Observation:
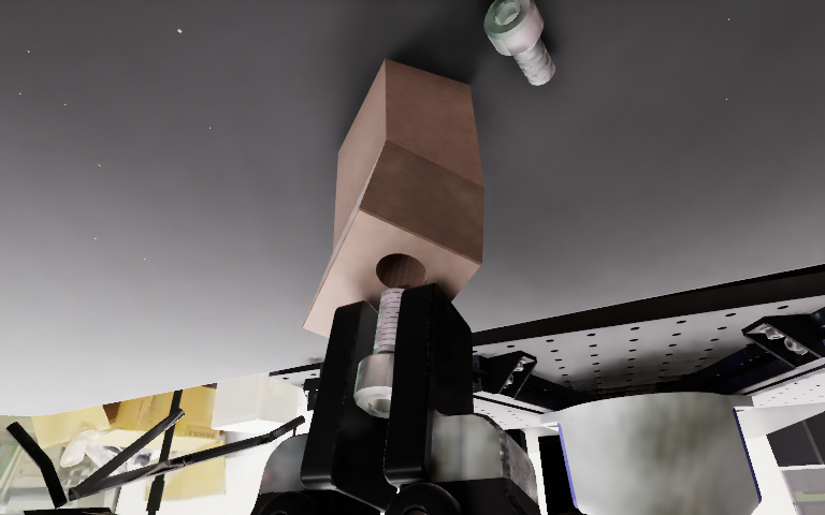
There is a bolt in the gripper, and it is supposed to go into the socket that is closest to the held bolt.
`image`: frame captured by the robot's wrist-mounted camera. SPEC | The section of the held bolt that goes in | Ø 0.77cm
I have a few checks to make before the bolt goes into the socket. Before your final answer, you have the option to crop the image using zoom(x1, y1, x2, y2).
zoom(290, 200, 530, 440)
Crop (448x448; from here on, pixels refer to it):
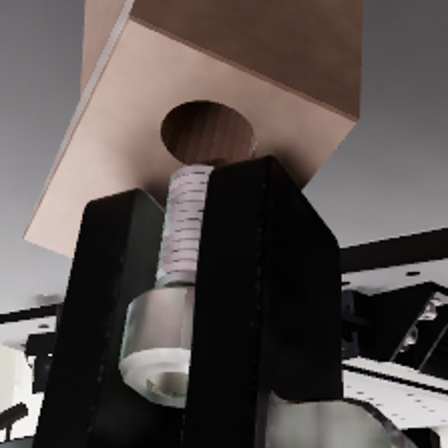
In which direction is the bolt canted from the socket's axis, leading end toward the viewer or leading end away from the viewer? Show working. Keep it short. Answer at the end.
Leading end at (202, 184)
20 mm back along its center line: (184, 341)
If it were straight, that would be at (171, 325)
The difference has a component of 14.1 px away from the viewer
At about 5.55 px/mm, that's 14.1 / 5.55 = 2.5 mm
Its rear end leans asin(2.5 / 20) = 7° that way, so its leading end points toward the viewer
Answer: toward
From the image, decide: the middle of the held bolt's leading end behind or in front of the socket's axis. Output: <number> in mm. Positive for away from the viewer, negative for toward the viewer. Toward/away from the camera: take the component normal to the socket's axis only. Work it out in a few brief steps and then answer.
Leading end at (202, 184), socket at (207, 137)
Gap along the axis ≈ 1.0 mm
Pushed straight in, it lands at (203, 178)
Its miss has a component of 41.1 px away from the viewer
Scale that way ≈ 6.03 px/mm
Offset = 41.1 / 6.03 = 6.8 mm
Answer: 6.8
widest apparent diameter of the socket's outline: 97 px
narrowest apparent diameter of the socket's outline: 70 px
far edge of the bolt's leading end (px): (197, 202)
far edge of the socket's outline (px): (200, 170)
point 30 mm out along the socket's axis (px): (155, 366)
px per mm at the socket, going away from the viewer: 6.3
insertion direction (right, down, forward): [0.14, -0.65, 0.75]
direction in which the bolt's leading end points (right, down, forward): [0.07, -0.75, 0.66]
